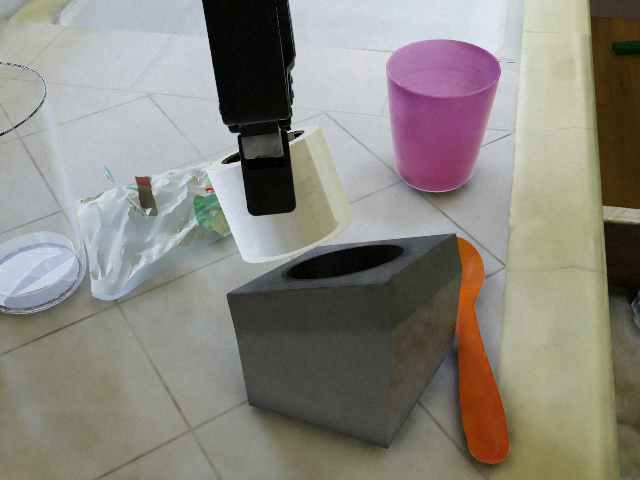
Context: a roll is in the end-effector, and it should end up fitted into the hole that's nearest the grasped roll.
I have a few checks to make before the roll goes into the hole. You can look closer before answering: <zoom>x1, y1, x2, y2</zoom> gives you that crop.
<zoom>150, 90, 530, 470</zoom>
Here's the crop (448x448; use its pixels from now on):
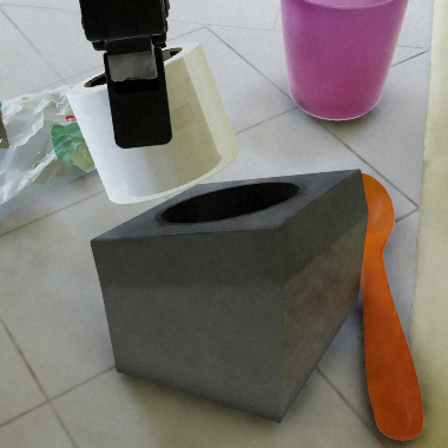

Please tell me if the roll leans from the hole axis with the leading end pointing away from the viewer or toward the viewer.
Away

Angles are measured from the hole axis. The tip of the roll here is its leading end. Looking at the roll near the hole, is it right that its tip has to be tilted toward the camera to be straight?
Yes

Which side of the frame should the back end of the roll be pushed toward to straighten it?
Right

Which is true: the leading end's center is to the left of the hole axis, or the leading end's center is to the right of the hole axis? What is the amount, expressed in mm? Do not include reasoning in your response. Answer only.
20.4 mm left

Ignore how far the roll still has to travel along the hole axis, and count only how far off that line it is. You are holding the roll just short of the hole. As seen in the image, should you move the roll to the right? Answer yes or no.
Yes

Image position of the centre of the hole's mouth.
[230, 201]

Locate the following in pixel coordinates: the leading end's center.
[174, 173]

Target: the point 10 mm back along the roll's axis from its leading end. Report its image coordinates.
[166, 152]

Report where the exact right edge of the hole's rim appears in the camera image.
[299, 186]

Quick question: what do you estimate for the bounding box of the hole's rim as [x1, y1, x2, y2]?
[161, 182, 299, 223]

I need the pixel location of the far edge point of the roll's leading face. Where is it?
[171, 157]

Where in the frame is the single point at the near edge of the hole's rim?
[235, 216]

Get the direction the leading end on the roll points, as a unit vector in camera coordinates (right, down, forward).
[0.34, 0.90, 0.27]

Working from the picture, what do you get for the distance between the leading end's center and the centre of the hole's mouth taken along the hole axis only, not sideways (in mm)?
16.6

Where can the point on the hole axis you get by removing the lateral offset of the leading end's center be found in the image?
[222, 163]

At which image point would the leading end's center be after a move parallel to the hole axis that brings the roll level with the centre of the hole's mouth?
[182, 211]
